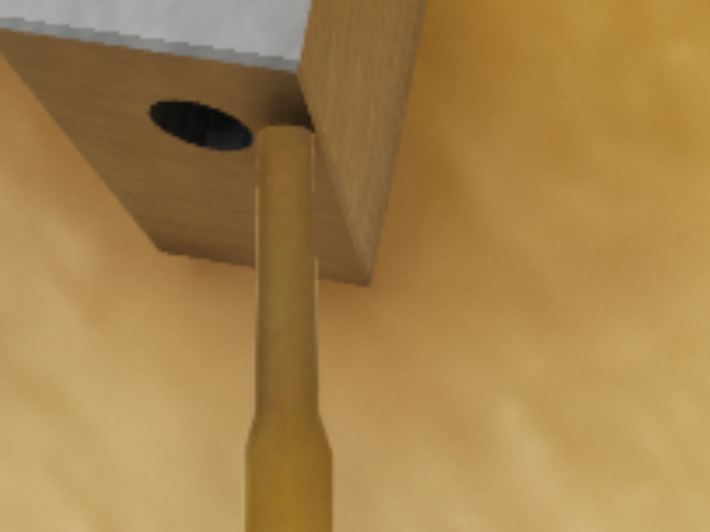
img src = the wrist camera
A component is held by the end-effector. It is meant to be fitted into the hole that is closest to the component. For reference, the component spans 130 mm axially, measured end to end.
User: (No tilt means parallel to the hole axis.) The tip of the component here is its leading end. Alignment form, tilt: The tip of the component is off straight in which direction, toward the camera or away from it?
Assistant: The tip is off straight by 5° toward the camera.

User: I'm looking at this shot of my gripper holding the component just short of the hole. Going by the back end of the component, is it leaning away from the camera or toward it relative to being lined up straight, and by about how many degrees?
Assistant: Away from the camera, 5°

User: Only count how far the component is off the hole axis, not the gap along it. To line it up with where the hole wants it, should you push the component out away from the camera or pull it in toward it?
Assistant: Push out

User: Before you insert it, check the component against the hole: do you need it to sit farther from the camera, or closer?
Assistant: Farther
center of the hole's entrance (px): (201, 126)
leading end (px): (285, 134)
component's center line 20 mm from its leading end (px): (287, 460)

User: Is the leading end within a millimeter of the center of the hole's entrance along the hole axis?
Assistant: yes
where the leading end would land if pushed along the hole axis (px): (287, 123)
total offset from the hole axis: 6.8 mm
